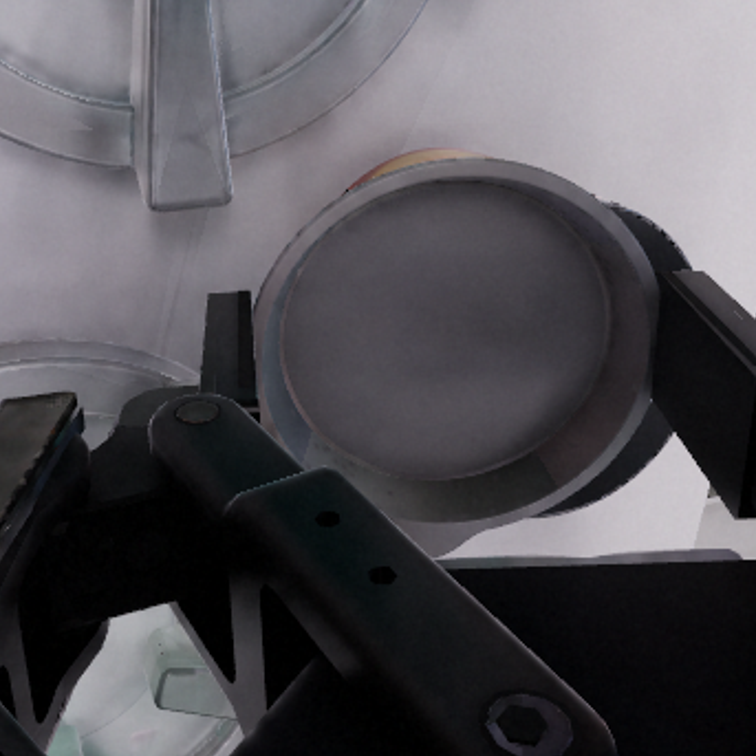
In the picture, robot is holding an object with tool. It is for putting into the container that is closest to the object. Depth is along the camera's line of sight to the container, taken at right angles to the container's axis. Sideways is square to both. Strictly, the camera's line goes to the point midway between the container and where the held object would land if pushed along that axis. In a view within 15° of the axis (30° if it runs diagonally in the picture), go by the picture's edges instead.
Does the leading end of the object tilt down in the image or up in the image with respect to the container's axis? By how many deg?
Up, 14°
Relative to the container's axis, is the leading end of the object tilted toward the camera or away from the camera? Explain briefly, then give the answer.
Leading end at (443, 335)
10 mm back along its center line: (456, 363)
If it were straight, that would be at (472, 356)
The difference has a component of 7.6 px toward the camera
At about 5.43 px/mm, that's 7.6 / 5.43 = 1.4 mm
Its rear end leans asin(1.4 / 10) = 8° that way, so its leading end points away from the camera
Answer: Away
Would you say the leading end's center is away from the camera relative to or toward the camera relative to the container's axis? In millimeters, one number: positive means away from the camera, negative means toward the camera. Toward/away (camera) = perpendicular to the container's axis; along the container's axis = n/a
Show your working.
Leading end at (443, 335), container at (561, 365)
Gap along the axis ≈ 10.2 mm
Pushed straight in, it lands at (416, 316)
Its miss has a component of 147.2 px toward the camera
Scale that way ≈ 4.7 px/mm
Offset = 147.2 / 4.7 = 31.3 mm
Answer: -31.3
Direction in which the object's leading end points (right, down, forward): [-0.01, -0.35, 0.94]
